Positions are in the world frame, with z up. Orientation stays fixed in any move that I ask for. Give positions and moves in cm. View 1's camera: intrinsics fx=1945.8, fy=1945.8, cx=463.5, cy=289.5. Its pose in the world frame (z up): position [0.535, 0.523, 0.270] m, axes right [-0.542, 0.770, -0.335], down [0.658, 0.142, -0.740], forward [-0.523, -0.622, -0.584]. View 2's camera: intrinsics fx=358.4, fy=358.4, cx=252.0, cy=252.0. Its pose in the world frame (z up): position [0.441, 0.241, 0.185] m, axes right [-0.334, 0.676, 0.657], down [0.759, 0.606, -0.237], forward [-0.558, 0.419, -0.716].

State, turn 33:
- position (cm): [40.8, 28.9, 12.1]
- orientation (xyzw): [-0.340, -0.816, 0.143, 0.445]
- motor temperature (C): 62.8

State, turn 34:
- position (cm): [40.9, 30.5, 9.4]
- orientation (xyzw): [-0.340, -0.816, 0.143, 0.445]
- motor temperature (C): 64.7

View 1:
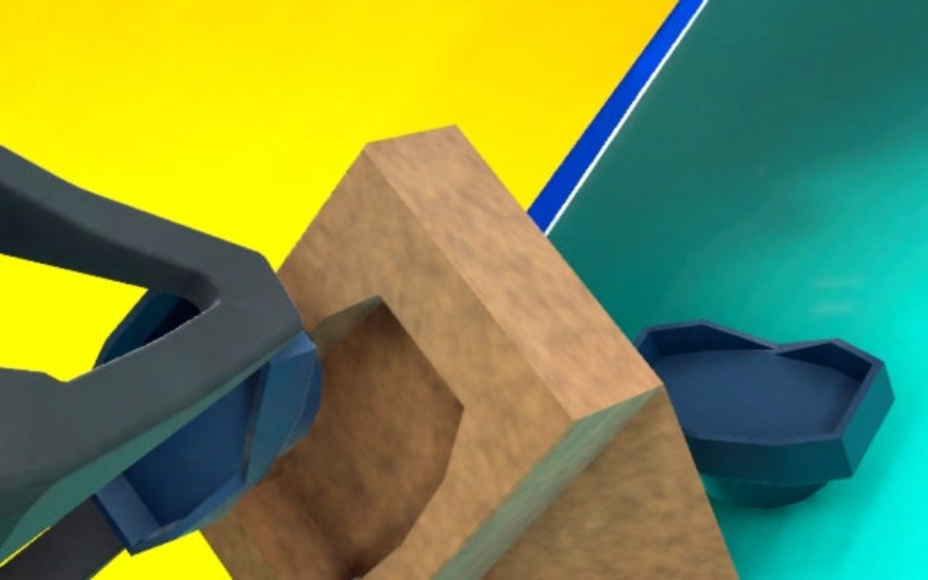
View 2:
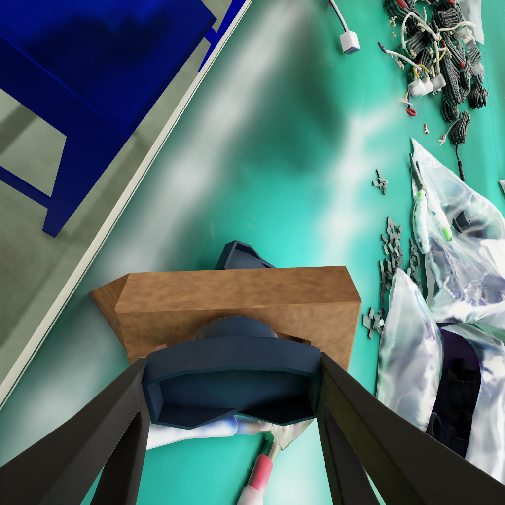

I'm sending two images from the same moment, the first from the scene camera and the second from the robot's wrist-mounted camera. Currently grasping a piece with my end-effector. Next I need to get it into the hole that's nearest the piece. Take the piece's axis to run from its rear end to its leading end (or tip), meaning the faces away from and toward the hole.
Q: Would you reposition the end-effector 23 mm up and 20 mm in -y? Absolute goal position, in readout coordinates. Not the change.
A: [40.9, 28.5, 11.7]

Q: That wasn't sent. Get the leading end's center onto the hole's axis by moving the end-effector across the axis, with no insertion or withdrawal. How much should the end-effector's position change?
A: [0.6, 1.2, -1.0]
